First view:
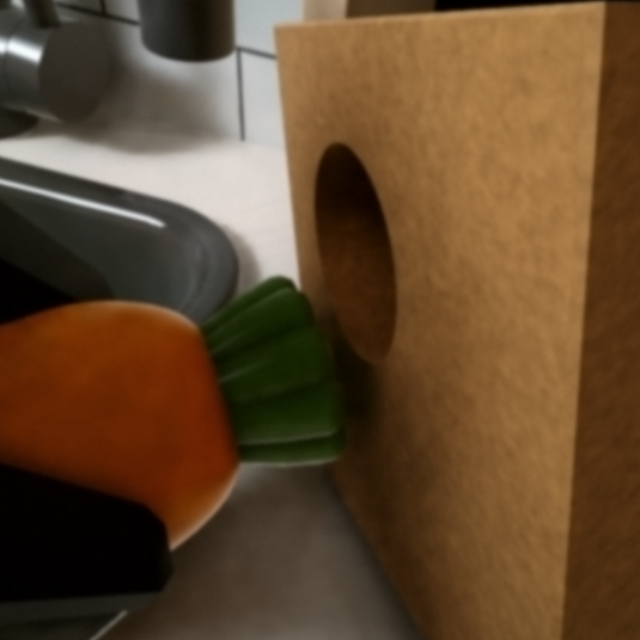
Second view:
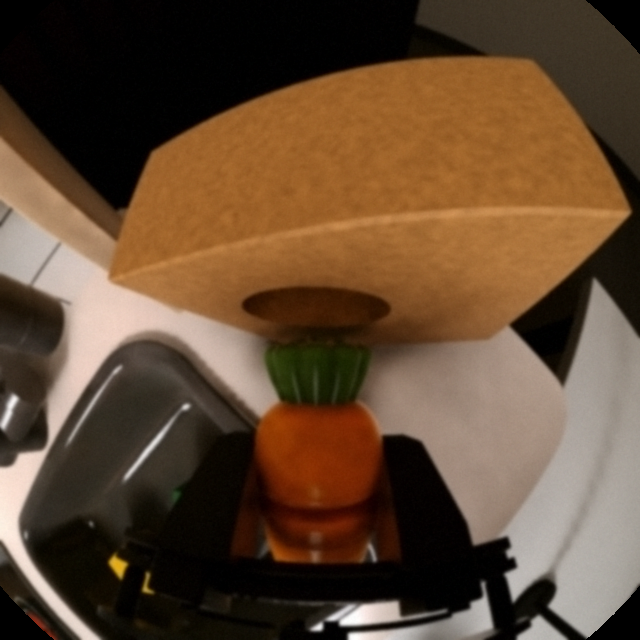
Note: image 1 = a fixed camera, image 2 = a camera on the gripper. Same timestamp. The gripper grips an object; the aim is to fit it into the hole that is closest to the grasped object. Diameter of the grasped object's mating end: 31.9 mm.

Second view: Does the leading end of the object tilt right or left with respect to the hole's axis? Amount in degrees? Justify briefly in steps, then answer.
Leading end at (317, 336)
50 mm back along its center line: (318, 498)
If it were straight, that would be at (313, 503)
The difference has a component of 5.3 px right
At about 3.35 px/mm, that's 5.3 / 3.35 = 1.6 mm
Its back end leans asin(1.6 / 50) = 2° that way, so its leading end points left
So: Left, 2 degrees
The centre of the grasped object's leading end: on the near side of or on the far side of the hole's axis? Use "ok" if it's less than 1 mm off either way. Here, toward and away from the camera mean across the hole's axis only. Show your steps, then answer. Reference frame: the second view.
The second view: leading end at (317, 336), hole at (316, 311)
The first view: leading end at (332, 358), hole at (350, 255)
Let g be the gap along the axis, d the offset away from the second view's camera, and s the offset to the right in the second view
s ≈ 0.6 mm
In the second view it looks 7.3 mm out along the axis: 0.97 g + 0.25 d = 7.3
In the first view it looks 16.3 mm across the axis (down is positive): 0.76 d + 0.65 s = 16.3
Solving: g = 2.1 mm, d = 20.9 mm
So: Far side
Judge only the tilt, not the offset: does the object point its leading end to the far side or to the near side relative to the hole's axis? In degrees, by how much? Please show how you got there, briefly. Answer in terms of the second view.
Leading end at (317, 336)
50 mm back along its center line: (318, 498)
If it were straight, that would be at (313, 503)
The difference has a component of 4.4 px to the far side
At about 1.23 px/mm, that's 4.4 / 1.23 = 3.6 mm
Its back end leans asin(3.6 / 50) = 4° that way, so its leading end points to the near side
So: Near side, 4 degrees
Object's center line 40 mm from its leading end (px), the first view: (58, 448)
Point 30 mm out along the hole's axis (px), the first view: (124, 295)
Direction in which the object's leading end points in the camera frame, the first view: [0.87, -0.26, 0.43]
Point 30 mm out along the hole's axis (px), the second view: (312, 449)
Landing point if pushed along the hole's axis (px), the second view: (318, 330)
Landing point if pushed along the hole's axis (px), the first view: (343, 355)
